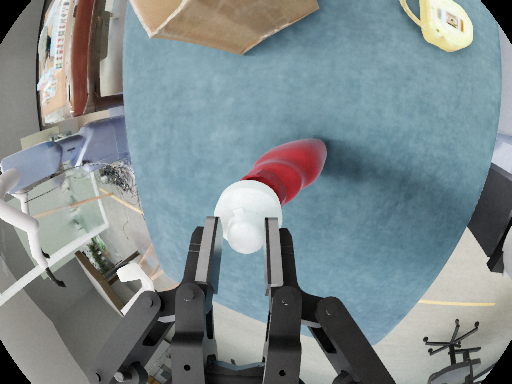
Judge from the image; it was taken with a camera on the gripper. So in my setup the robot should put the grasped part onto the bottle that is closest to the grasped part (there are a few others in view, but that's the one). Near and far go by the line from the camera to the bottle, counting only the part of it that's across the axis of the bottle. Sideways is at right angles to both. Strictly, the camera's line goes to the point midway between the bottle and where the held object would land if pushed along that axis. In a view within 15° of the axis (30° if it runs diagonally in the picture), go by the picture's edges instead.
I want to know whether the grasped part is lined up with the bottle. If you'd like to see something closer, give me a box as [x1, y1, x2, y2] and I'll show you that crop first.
[180, 140, 320, 280]
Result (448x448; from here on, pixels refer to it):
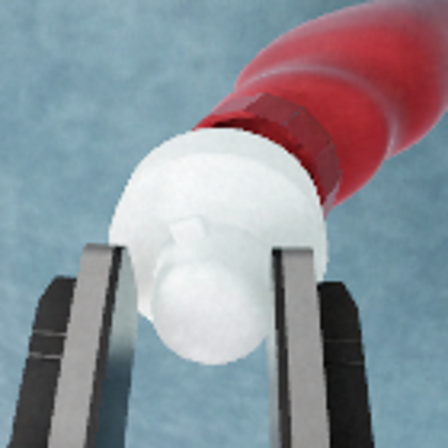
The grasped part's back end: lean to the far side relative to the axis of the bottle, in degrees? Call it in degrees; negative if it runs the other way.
-16
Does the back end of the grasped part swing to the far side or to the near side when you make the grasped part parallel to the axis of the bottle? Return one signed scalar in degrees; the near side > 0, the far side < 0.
-16
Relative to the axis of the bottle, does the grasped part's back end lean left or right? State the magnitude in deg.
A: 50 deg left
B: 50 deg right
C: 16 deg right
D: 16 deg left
C
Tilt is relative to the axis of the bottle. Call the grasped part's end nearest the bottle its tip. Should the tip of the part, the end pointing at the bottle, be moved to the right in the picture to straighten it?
Yes
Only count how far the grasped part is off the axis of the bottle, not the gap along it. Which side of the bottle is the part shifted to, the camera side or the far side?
The far side, 2 mm.
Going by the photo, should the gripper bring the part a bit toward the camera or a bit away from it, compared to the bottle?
A bit toward the camera, 2 mm.
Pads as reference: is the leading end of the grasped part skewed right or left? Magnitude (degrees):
1 deg right
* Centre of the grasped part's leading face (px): [221, 222]
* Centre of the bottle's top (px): [245, 189]
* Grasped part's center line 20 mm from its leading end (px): [215, 273]
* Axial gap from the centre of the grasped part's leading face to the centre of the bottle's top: 12 mm
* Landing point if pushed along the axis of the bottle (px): [243, 198]
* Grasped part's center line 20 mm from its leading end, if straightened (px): [174, 271]
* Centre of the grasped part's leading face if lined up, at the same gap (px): [223, 212]
